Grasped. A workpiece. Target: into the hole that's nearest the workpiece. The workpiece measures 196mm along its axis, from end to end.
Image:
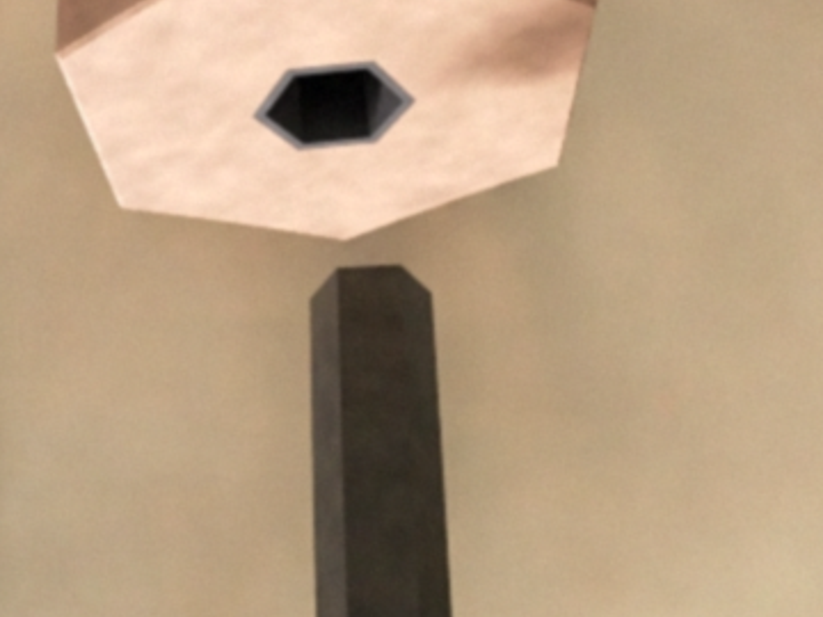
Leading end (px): (370, 295)
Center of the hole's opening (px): (334, 107)
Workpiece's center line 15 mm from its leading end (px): (377, 452)

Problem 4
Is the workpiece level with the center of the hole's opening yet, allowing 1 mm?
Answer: No
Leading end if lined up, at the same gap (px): (351, 271)
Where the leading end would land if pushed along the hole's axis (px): (353, 136)
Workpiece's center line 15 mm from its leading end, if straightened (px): (388, 459)

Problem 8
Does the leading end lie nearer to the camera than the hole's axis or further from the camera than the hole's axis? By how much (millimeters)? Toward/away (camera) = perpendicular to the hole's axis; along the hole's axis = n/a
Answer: 5 mm further

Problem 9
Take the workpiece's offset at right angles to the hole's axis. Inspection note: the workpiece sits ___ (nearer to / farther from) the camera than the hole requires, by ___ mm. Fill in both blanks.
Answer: Farther from, 5 mm

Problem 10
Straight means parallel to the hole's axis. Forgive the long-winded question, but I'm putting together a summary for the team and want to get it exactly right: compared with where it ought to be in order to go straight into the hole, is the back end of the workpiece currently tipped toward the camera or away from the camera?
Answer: Toward

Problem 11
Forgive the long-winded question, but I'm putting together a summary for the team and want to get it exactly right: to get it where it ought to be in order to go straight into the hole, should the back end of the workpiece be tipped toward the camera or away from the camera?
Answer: Away
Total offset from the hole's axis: 5 mm
